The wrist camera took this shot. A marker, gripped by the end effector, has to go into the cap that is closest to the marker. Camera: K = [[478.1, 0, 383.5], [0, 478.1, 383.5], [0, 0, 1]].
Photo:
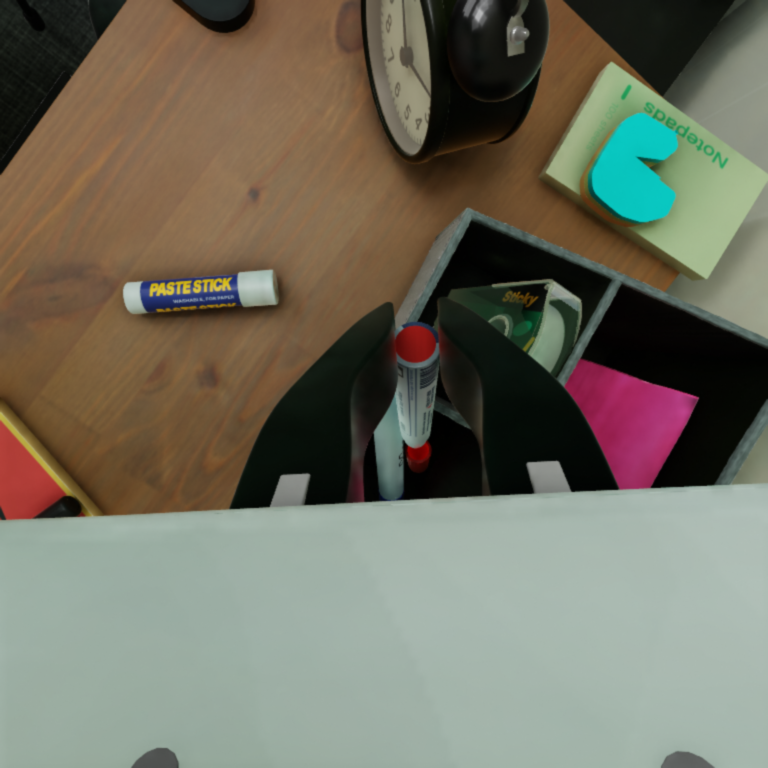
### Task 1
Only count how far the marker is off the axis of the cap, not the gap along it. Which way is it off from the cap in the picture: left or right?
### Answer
Left
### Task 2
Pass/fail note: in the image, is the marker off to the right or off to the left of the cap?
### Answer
Off to the left
